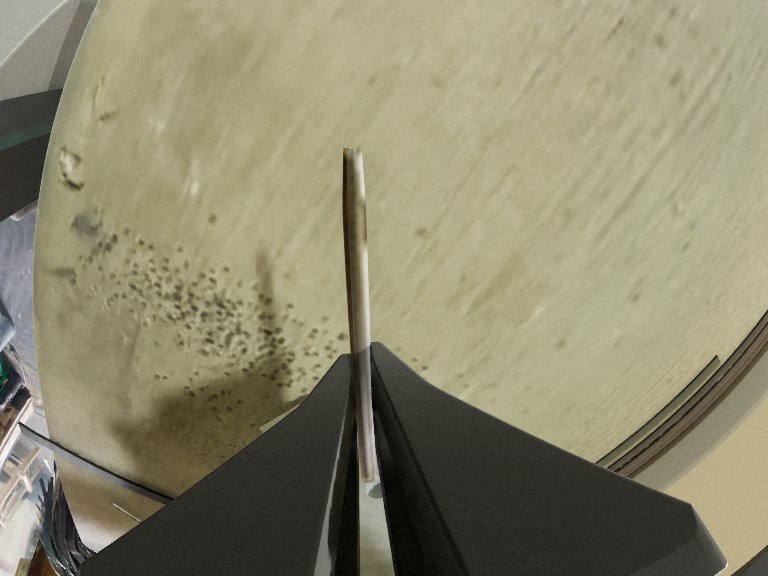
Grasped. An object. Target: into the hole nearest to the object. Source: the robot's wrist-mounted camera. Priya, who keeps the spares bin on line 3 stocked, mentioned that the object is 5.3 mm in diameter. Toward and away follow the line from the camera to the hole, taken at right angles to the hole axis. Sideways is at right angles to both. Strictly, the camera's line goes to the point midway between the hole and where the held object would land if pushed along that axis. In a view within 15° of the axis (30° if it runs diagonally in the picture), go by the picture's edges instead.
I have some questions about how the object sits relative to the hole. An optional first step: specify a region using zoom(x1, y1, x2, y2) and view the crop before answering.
zoom(310, 400, 450, 540)
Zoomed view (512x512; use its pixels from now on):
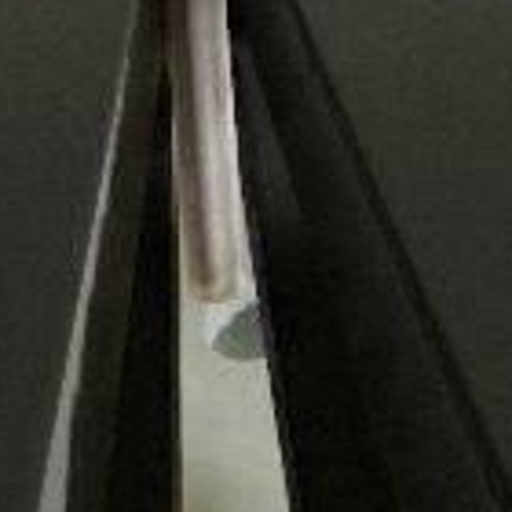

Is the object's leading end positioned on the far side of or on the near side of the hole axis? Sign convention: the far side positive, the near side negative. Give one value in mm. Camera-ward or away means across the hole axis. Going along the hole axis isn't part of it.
-3.1

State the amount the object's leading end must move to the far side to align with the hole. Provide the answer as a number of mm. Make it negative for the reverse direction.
+3.1

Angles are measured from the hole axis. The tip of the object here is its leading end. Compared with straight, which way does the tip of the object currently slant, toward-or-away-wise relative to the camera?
Toward the camera

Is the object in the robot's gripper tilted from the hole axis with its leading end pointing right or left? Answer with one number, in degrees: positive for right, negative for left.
-15

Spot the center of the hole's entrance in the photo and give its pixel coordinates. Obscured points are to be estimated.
(249, 319)

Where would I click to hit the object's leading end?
(214, 286)

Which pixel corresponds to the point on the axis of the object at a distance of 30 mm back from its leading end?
(198, 47)

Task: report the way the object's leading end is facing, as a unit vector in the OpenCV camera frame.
[0.01, 0.91, 0.41]

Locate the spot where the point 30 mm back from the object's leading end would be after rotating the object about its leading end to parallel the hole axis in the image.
(105, 98)

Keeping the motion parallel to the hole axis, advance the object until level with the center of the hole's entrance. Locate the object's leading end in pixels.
(252, 348)
